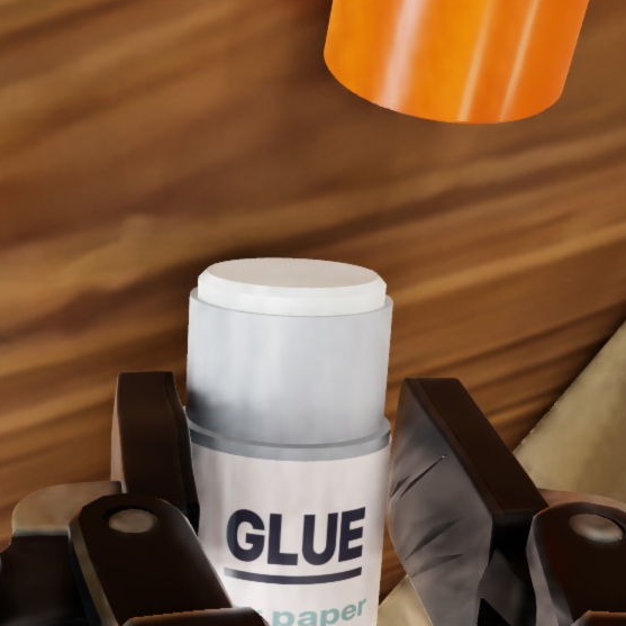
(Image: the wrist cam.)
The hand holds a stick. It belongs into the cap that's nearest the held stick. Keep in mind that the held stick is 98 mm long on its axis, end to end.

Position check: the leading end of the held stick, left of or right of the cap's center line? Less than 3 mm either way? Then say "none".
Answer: left
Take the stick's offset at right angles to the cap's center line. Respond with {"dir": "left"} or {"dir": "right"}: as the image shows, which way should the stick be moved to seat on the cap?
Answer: {"dir": "right"}
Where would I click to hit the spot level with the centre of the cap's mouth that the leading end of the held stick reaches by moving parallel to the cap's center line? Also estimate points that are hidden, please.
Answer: (321, 97)
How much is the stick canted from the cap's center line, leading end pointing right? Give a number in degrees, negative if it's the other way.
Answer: -7
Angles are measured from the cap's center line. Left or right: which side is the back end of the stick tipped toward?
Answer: Right
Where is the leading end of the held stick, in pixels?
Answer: (291, 270)
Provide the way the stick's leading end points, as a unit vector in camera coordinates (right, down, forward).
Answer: [0.01, -0.96, -0.27]
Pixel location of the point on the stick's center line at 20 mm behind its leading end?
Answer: (283, 429)
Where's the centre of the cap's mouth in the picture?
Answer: (442, 68)
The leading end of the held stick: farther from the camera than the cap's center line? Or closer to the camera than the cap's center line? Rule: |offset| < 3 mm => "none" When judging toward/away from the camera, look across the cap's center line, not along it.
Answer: closer
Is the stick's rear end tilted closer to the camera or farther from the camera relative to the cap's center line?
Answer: closer
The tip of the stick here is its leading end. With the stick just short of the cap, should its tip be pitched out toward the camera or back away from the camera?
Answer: Out toward the camera
